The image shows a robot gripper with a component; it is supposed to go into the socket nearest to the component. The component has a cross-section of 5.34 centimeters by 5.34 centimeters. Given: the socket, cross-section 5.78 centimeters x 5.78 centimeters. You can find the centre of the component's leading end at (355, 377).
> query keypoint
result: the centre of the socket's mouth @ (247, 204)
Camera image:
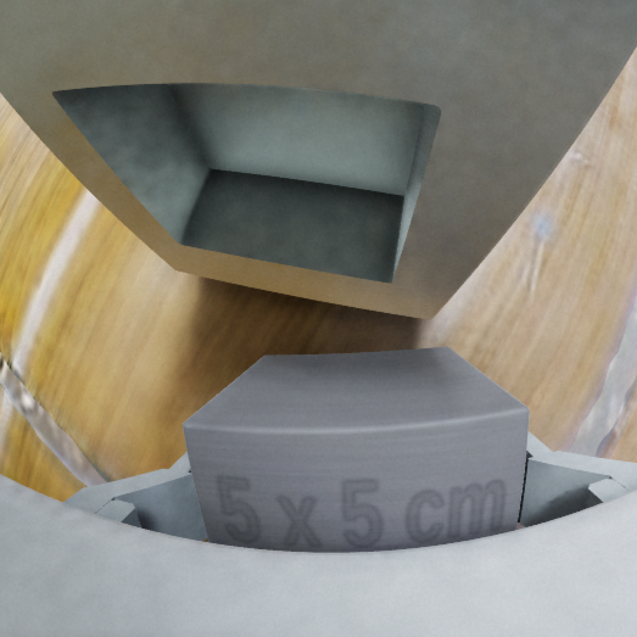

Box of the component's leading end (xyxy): [179, 345, 531, 422]
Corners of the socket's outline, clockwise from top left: (50, 91), (443, 106), (391, 283), (179, 244)
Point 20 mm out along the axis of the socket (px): (213, 310)
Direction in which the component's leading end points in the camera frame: [-0.05, -1.00, 0.08]
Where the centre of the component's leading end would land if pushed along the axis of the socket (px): (374, 272)
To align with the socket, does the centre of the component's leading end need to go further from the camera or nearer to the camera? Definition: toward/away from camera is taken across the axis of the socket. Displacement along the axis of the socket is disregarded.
Nearer
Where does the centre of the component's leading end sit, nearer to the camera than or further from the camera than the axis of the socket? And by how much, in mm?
Further, 18.3 mm
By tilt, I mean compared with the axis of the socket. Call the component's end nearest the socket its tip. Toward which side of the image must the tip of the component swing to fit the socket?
Right
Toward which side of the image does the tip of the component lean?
Left
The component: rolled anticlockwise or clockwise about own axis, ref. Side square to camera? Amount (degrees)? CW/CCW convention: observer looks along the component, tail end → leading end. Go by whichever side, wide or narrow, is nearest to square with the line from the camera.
Anticlockwise, 1 deg
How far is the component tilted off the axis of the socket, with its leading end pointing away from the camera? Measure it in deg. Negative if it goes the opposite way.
-17
